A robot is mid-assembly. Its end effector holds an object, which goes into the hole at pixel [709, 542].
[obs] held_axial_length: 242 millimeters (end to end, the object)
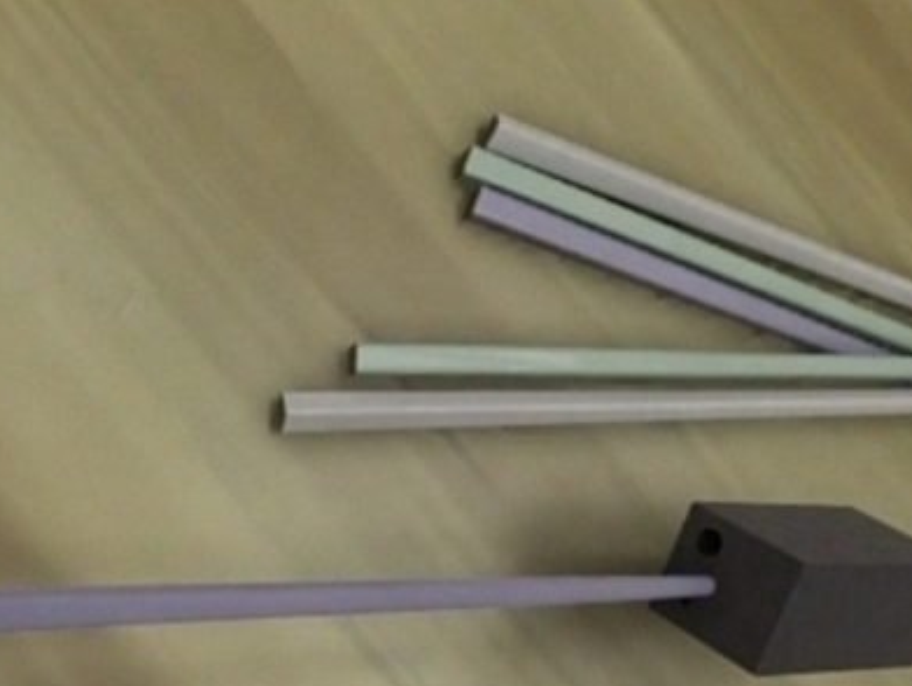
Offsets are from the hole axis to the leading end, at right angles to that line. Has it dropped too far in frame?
Yes

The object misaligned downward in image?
Yes

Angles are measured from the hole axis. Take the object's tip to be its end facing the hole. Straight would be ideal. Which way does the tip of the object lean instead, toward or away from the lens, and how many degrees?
Toward the lens, 4°

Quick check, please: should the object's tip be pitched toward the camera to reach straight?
No

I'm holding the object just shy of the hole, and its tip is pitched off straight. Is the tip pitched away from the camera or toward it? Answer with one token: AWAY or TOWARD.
TOWARD
